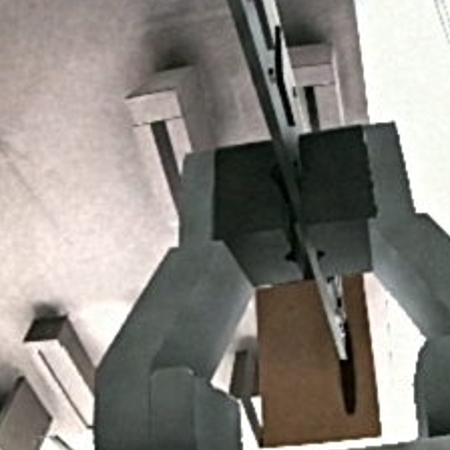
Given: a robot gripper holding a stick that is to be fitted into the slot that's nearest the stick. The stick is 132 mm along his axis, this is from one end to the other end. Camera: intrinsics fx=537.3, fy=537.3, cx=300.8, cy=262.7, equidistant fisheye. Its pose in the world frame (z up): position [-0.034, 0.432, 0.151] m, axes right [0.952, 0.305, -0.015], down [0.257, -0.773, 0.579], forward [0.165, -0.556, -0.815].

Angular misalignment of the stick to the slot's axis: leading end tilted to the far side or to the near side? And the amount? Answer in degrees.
5° to the near side

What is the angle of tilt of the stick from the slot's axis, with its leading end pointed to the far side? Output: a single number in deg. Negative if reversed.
-5

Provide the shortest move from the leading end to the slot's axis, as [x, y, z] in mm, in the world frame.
[2.5, -5.5, 10.7]

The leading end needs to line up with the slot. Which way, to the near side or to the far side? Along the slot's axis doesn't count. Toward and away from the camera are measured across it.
near side

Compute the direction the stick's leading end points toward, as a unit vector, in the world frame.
[0.44, -0.80, -0.42]

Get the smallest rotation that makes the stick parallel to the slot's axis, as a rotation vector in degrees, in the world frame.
[4, 3, -1]

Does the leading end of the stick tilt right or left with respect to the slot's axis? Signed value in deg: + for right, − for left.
0
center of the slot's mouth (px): x=344, y=357
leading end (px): x=338, y=305
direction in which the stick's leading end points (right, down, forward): [0.18, 0.49, 0.85]
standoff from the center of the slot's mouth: 7 mm
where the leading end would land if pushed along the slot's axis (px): x=340, y=314
